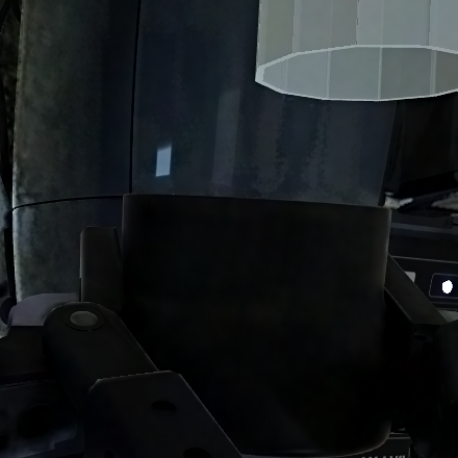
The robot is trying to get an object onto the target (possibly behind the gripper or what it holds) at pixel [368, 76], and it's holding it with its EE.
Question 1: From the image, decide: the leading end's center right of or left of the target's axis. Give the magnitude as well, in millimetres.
left, 19 mm
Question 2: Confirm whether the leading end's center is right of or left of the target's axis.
left
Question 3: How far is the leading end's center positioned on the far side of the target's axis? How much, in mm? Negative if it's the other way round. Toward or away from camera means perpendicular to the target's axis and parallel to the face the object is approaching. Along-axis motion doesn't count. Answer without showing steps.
-7
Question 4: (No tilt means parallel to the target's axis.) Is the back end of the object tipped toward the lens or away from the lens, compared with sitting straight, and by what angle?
Away from the lens, 5°
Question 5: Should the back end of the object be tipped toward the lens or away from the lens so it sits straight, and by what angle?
Toward the lens, 5°
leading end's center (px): (253, 200)
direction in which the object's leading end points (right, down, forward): [0.05, -1.00, -0.01]
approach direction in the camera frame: [0.07, -1.00, 0.07]
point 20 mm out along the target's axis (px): (364, 184)
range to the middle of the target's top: 16.0 cm
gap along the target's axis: 24 mm
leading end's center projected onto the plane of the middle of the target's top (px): (260, 67)
